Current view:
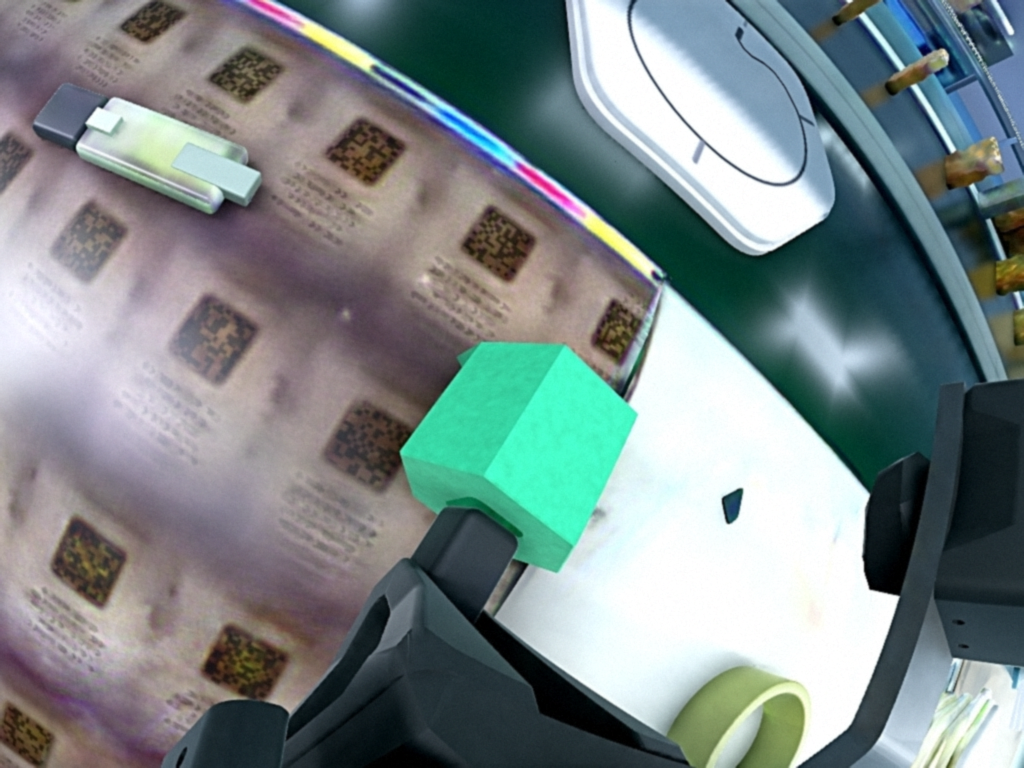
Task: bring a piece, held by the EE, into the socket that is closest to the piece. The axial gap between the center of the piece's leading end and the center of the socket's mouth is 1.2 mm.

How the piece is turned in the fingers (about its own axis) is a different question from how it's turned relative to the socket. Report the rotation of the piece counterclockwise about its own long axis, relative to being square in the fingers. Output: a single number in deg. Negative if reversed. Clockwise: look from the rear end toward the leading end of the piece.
0.7
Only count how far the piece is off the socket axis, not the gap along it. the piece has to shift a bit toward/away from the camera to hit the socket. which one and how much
away, 4.2 mm
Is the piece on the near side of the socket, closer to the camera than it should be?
Yes
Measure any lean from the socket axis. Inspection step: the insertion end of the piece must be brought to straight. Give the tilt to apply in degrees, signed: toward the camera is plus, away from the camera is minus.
-5.1°
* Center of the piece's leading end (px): (484,519)
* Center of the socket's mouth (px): (482,519)
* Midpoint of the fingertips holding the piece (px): (423,593)
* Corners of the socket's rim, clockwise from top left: (441,502), (474,495), (528,536), (490,538)
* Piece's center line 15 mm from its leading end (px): (456,565)
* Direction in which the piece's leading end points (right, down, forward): [0.48, -0.75, 0.45]
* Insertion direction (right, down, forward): [0.47, -0.71, 0.52]
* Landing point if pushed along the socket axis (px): (486,515)
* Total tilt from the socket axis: 5.1 degrees
